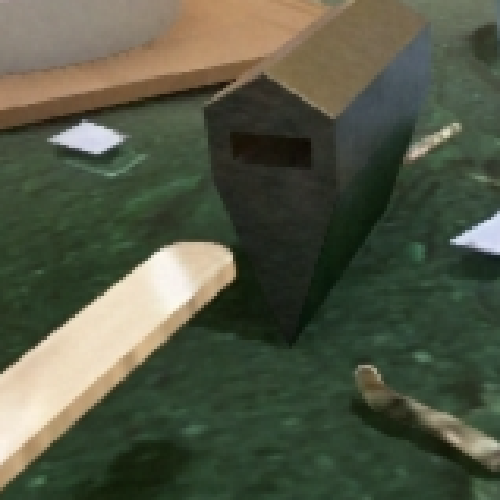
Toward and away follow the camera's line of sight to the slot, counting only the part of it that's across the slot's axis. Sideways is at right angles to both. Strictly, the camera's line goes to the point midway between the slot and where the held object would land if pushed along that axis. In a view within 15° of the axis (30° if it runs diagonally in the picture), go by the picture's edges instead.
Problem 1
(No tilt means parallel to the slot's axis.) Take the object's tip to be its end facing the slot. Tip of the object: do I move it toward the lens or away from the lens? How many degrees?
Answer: Away from the lens, 8°
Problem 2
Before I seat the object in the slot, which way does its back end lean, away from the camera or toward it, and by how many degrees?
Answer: Away from the camera, by 8 degrees.
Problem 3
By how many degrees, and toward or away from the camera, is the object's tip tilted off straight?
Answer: 8 degrees, toward the camera.
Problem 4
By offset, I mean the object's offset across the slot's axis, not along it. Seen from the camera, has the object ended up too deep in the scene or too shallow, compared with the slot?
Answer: Too shallow
